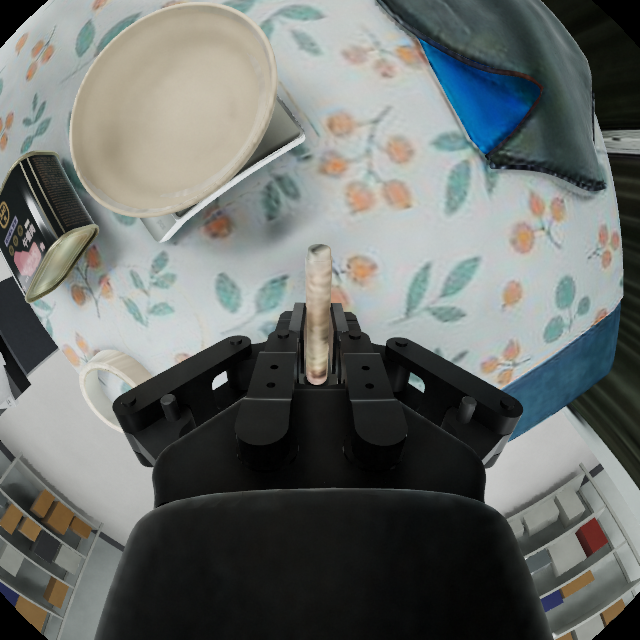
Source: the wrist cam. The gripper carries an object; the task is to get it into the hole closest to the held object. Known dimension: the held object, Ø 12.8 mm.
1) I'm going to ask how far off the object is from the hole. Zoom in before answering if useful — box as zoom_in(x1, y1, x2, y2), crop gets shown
zoom_in(270, 310, 380, 420)
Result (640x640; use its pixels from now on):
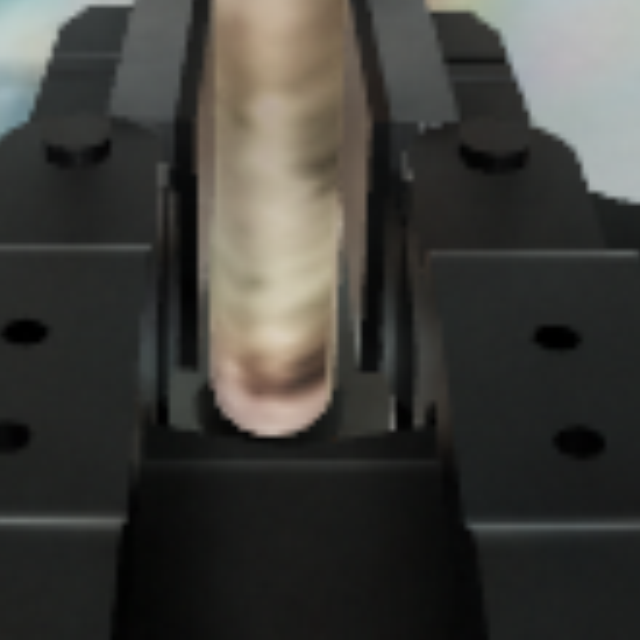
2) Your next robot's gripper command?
Swing the object's back end 9.2° to the far side, pivoting on its leading end. Shift the object 3.9 mm to the far side. Then slide it straight in.
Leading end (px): [272, 410]
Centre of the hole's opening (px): [271, 406]
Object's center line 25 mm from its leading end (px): [275, 233]
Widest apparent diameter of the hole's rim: 157 px
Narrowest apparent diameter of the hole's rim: 92 px
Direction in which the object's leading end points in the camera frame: [-0.02, 0.83, 0.56]
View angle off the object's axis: 44.2°
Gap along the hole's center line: 2.4 mm
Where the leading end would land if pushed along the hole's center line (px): [271, 427]
